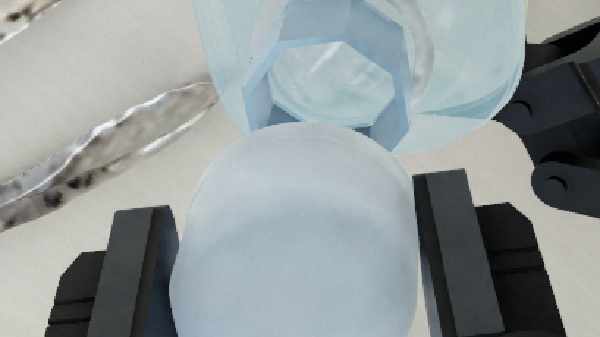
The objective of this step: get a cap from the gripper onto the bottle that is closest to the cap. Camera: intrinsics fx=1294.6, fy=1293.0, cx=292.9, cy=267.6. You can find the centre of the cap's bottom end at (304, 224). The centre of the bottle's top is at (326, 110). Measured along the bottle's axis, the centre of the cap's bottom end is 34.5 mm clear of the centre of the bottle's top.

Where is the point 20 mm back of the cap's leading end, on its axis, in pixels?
(305, 305)
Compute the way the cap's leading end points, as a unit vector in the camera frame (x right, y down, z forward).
[0.00, -0.54, 0.84]
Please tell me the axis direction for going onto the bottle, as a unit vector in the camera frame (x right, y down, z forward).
[0.10, -0.55, 0.83]
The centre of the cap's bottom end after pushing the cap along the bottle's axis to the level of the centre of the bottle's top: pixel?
(324, 111)
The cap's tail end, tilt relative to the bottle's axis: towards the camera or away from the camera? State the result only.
towards
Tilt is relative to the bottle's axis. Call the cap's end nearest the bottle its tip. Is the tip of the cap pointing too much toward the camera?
No
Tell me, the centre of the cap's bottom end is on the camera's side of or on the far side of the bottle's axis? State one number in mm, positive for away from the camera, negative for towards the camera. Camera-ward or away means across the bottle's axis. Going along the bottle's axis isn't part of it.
0.2
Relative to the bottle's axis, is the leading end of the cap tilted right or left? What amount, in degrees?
left, 6°
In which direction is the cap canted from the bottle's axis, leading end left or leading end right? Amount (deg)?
left, 6°
